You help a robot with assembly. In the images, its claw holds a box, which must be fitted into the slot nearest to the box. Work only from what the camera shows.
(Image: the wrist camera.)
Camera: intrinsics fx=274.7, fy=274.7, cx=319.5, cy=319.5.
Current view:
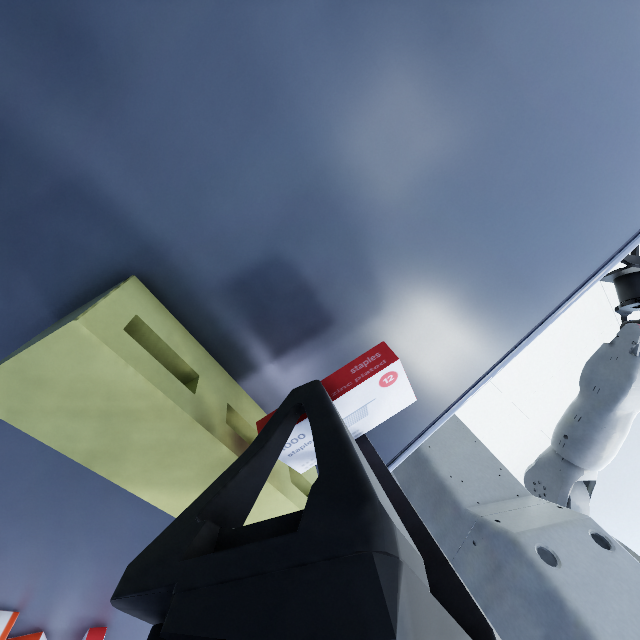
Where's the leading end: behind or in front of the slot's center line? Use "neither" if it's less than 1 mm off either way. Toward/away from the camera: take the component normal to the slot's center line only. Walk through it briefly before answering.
Leading end at (279, 449), slot at (249, 433)
Gap along the axis ≈ 12.0 mm
Pushed straight in, it lands at (257, 462)
Its miss has a component of 5.1 px toward the viewer
Scale that way ≈ 0.91 px/mm
Offset = 5.1 / 0.91 = 5.6 mm
Answer: In front
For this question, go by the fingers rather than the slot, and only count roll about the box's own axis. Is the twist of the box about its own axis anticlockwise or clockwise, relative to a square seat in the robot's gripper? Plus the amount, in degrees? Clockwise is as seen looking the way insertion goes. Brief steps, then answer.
Across its leading end, its midline runs from (276, 437) to (282, 462)
Square in the fingers, that would run from (278, 439) to (280, 460)
So it's rolled about 15° anticlockwise
Answer: 15° anticlockwise
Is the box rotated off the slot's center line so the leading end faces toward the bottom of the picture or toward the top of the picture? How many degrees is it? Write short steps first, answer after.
Leading end at (279, 449)
50 mm back along its center line: (369, 391)
If it were straight, that would be at (370, 393)
The difference has a component of 2.4 px toward the top of the picture
At about 2.25 px/mm, that's 2.4 / 2.25 = 1.1 mm
Its back end leans asin(1.1 / 50) = 1° that way, so its leading end points toward the bottom of the picture
Answer: 1° down
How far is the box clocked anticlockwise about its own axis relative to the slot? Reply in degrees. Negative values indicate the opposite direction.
10
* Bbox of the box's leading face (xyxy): [255, 421, 301, 474]
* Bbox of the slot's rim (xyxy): [225, 402, 270, 464]
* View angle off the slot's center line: 67°
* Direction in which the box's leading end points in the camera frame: [-0.84, 0.54, 0.00]
